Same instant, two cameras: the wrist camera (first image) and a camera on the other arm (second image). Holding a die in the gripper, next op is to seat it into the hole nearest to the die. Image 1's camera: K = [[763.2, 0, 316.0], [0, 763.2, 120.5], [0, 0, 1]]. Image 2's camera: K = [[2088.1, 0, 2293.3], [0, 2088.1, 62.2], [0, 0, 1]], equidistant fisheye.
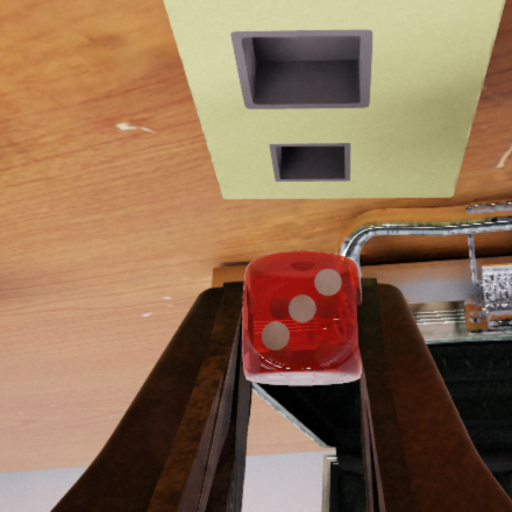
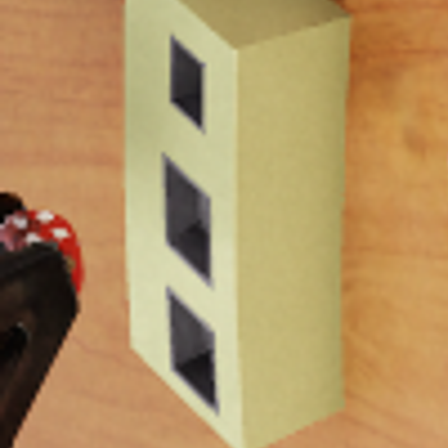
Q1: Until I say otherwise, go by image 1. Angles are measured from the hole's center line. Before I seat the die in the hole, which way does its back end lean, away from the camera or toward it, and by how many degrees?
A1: Away from the camera, by 7 degrees.

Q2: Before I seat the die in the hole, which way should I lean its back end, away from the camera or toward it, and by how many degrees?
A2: Toward the camera, by 7 degrees.

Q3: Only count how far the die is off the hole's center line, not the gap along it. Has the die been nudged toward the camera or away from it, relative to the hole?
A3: Away from it
